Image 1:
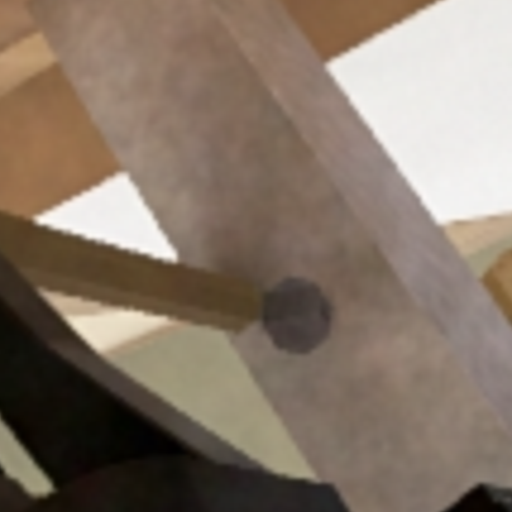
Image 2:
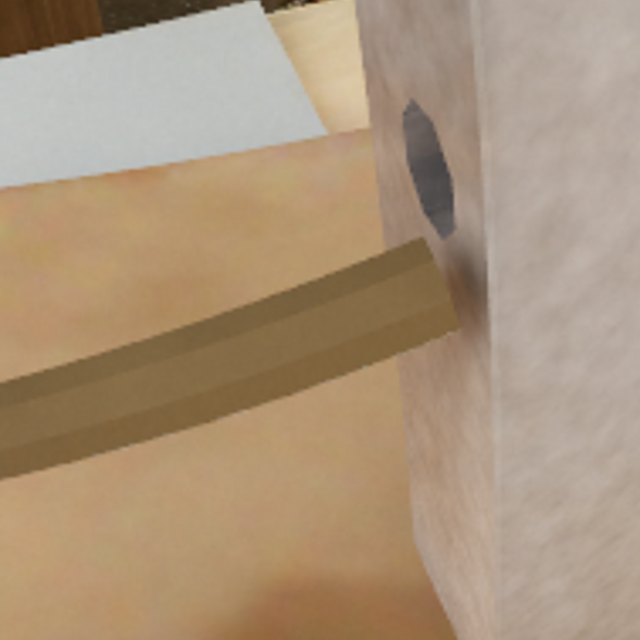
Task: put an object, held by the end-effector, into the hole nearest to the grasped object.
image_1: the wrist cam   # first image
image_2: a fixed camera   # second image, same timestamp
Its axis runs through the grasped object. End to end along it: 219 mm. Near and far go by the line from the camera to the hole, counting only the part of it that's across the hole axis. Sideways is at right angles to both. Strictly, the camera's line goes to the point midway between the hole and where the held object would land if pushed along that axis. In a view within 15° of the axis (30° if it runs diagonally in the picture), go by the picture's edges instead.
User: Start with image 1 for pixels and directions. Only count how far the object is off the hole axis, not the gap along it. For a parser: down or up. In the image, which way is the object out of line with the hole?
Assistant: up

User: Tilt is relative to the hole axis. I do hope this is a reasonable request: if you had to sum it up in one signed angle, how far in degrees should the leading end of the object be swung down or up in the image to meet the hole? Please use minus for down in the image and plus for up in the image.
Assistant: +13°

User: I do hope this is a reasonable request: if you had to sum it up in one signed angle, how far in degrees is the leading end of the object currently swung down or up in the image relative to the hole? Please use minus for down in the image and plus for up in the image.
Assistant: -13°

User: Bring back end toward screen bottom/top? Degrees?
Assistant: Toward screen bottom, 13°

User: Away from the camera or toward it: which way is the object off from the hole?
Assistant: away

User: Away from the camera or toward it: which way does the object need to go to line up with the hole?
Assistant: toward
